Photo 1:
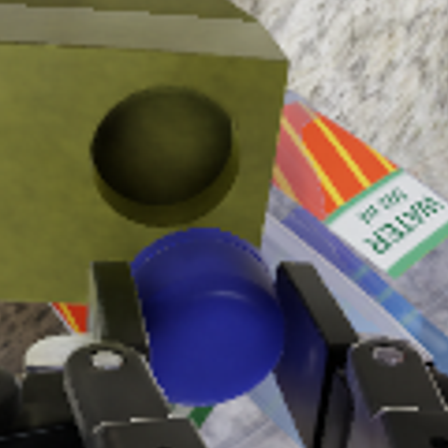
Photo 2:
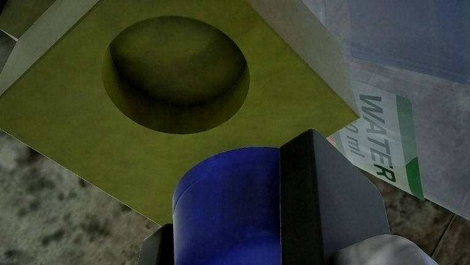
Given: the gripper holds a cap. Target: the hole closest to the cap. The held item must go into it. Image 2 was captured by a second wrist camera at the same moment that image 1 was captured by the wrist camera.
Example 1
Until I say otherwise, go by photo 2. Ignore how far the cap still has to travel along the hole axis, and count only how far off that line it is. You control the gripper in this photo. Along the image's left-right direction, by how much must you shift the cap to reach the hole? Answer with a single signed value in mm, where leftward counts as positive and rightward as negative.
+16.1 mm

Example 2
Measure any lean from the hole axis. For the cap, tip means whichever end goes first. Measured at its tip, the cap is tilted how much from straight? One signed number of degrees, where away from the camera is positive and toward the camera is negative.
-2°

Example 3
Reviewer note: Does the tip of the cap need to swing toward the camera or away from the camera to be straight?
The tip needs to swing 2° away from the camera.

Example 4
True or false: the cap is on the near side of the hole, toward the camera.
False

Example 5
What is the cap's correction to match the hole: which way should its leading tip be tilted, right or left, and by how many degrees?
Right, 4 degrees
